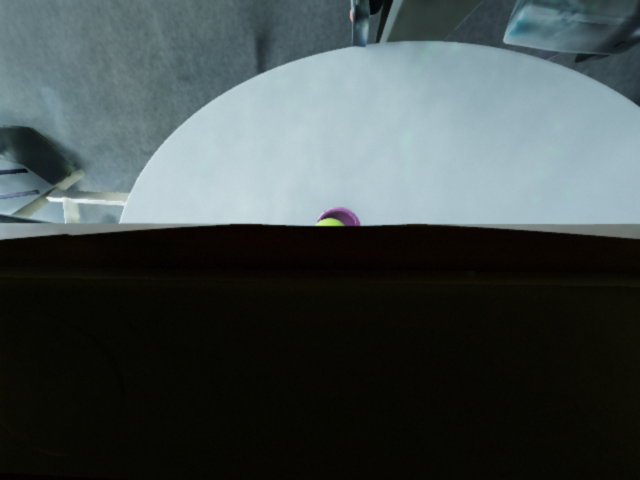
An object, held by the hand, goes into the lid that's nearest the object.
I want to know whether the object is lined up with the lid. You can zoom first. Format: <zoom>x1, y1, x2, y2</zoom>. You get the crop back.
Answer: <zoom>270, 180, 370, 280</zoom>
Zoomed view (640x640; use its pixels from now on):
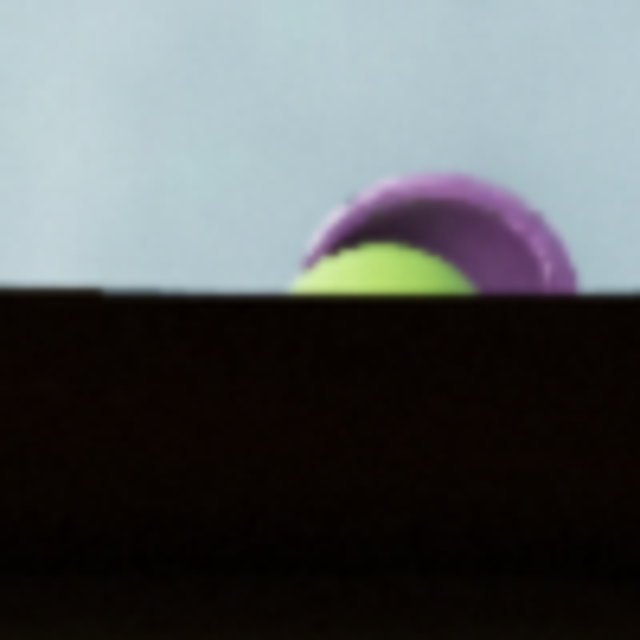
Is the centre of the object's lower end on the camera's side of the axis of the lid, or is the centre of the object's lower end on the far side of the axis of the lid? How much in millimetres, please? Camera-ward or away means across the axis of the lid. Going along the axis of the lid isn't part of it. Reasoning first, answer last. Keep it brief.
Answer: Leading end at [381, 335], lid at [434, 311]
Gap along the axis ≈ 3.3 mm
Pushed straight in, it lands at [382, 329]
Its miss has a component of 25.5 px away from the camera
Scale that way ≈ 5.25 px/mm
Offset = 25.5 / 5.25 = 4.9 mm
Answer: Far side, 4.9 mm
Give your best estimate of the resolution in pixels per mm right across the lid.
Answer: 5.6
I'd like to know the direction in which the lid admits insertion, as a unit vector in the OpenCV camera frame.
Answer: [0.12, -0.39, 0.91]
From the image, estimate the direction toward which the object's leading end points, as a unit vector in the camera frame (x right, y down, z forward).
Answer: [0.04, -0.48, 0.88]
